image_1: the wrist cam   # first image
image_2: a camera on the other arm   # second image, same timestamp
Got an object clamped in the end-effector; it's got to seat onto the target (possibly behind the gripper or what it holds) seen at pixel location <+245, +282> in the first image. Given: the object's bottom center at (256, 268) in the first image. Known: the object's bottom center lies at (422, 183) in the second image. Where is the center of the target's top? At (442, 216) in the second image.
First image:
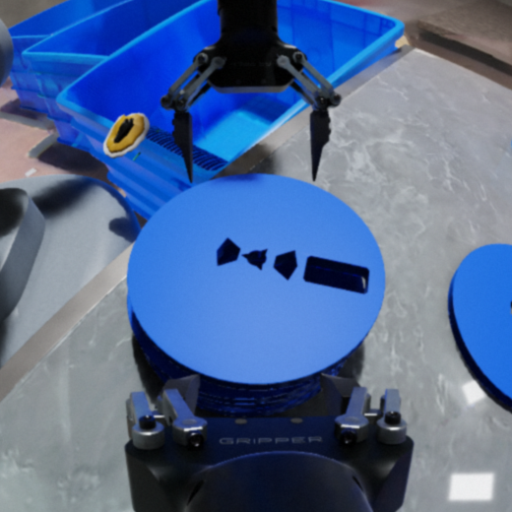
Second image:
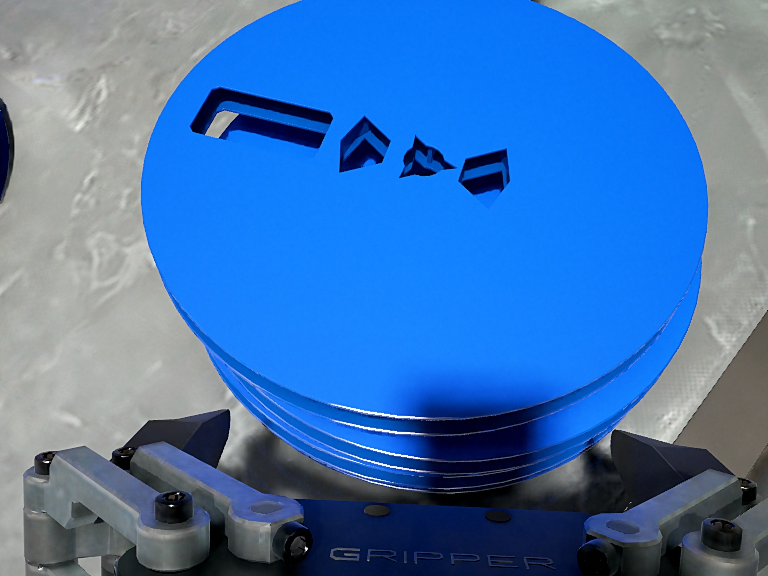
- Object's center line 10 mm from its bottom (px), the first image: (256, 259)
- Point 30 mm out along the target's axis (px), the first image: (244, 256)
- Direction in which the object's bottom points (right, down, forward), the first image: [0.03, 0.53, 0.85]
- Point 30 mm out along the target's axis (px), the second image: (449, 158)
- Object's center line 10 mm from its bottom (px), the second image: (423, 163)
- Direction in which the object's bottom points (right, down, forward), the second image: [-0.01, 0.54, 0.84]
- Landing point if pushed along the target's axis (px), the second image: (419, 215)
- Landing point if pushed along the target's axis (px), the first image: (256, 282)
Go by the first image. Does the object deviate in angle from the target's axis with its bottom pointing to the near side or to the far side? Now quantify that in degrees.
Far side, 1 deg
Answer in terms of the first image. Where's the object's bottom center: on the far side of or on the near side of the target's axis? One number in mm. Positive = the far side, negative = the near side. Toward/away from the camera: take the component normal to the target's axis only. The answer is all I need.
0.1
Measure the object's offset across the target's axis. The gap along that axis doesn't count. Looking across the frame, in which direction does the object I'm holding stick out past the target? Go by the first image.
To the right.
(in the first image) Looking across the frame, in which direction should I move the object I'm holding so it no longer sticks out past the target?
To the left.
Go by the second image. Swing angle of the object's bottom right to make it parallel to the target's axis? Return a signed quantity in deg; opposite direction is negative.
0
